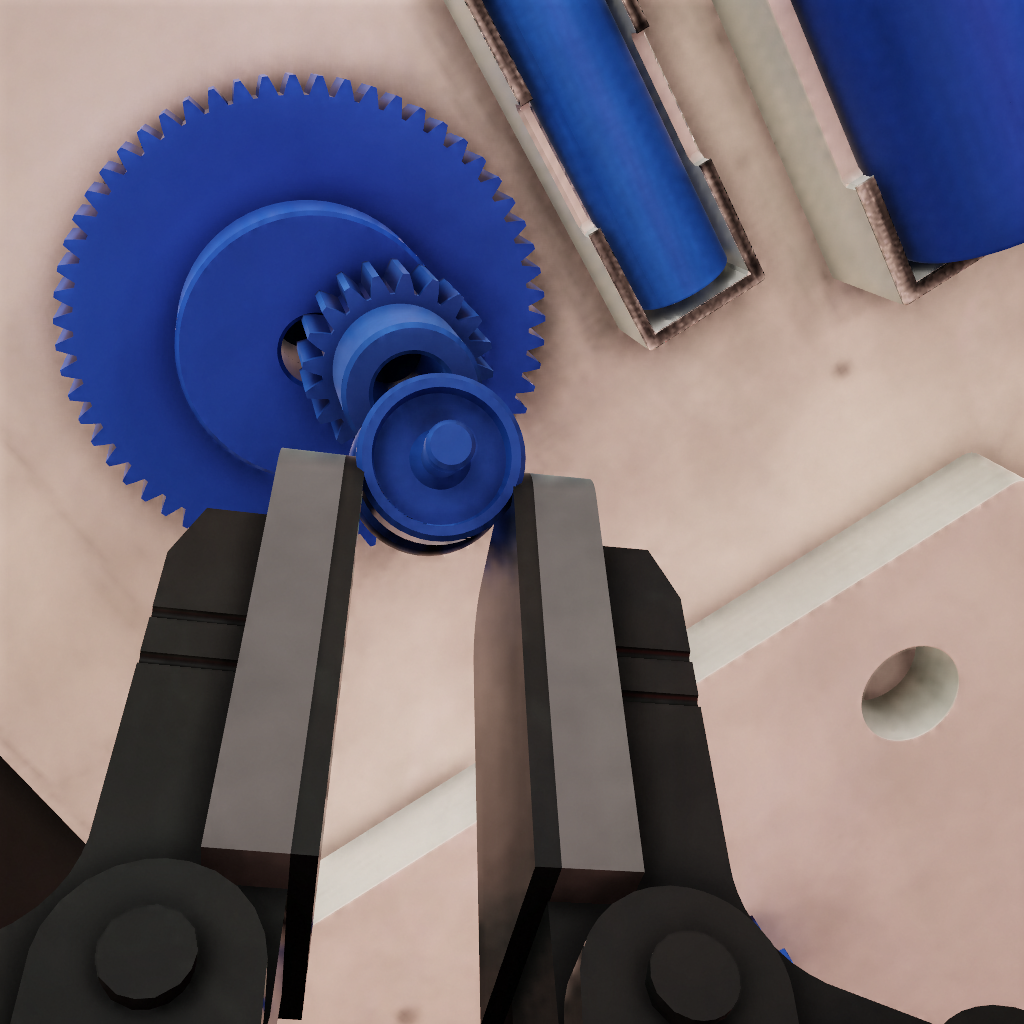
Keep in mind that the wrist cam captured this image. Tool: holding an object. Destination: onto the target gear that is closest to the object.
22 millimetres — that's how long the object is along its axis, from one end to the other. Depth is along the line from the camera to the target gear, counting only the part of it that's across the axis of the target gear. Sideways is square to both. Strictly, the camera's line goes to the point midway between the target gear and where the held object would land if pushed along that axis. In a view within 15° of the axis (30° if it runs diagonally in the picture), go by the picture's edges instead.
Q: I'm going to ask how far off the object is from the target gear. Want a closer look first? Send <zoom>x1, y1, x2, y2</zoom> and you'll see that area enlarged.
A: <zoom>200, 190, 780, 770</zoom>
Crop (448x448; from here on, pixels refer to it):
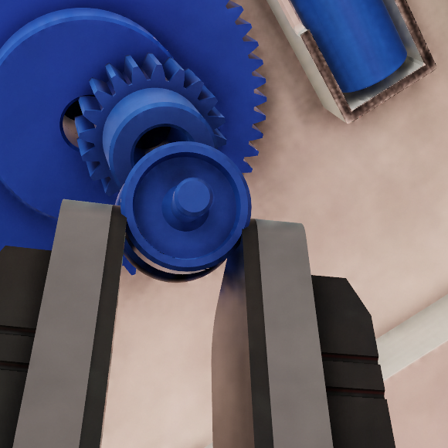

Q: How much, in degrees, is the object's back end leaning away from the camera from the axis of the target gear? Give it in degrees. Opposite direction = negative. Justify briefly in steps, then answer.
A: Leading end at (175, 221)
20 mm back along its center line: (191, 199)
If it were straight, that would be at (209, 289)
The difference has a component of 79.4 px closer to the camera
At about 9.59 px/mm, that's 79.4 / 9.59 = 8.3 mm
Its back end leans asin(8.3 / 20) = 25° that way, so its leading end points farther from the camera
Answer: -25

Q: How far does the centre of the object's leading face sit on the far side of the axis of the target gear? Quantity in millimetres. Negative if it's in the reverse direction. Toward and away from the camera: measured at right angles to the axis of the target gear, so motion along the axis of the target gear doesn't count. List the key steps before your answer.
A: Leading end at (175, 221), target gear at (164, 157)
Gap along the axis ≈ 22.4 mm
Pushed straight on, it lands at (149, 167)
Its miss has a component of 2.2 px farther from the camera
Scale that way ≈ 6.96 px/mm
Offset = 2.2 / 6.96 = 0.3 mm
Answer: 0.3

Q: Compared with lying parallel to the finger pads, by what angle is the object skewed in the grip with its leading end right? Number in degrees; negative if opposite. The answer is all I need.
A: 0
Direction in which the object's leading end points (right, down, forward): [-0.15, 0.07, 0.99]
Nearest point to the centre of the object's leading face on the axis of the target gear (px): (194, 208)
